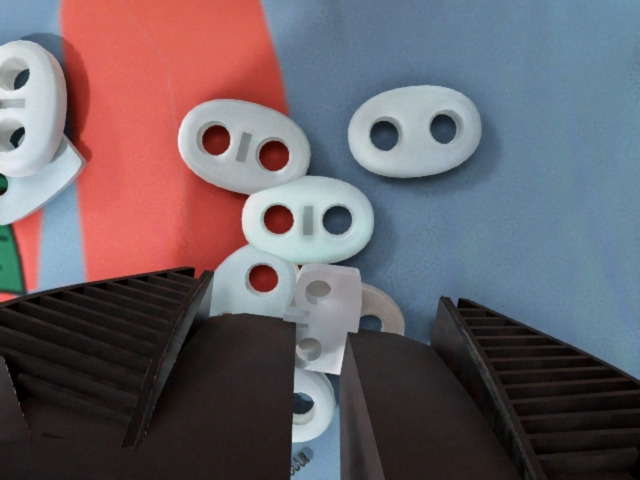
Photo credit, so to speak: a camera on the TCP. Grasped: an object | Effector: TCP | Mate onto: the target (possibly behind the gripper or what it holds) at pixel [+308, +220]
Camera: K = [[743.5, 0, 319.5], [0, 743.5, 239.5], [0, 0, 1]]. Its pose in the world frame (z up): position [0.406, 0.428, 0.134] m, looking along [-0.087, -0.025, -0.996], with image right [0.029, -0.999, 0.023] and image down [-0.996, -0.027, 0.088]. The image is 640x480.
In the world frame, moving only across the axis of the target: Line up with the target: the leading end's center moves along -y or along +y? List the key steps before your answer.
Move right ≈ -2.1 mm, along [0.03, -1.00, 0.00]
Move down in the image ≈ -15.2 mm, along [-1.00, -0.03, 0.00]
y: -2.1 × -1.0 + -15.2 × -0.03 = 2.6 mm
So: +y

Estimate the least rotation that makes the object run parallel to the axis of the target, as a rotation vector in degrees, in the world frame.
[1, 15, 0]

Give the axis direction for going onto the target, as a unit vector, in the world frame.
[0.00, 0.00, -1.00]

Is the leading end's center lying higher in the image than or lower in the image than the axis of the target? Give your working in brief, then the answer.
Leading end at (320, 314), target at (308, 220)
Gap along the axis ≈ 4.6 mm
Pushed straight on, it lands at (320, 309)
Its miss has a component of 88.4 px down in the image
Scale that way ≈ 5.83 px/mm
Offset = 88.4 / 5.83 = 15.2 mm
So: Lower

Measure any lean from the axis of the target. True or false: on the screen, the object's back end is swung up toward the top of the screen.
False

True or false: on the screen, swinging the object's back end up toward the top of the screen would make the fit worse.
False
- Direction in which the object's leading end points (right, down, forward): [0.01, -0.34, 0.94]
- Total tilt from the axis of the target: 15 degrees
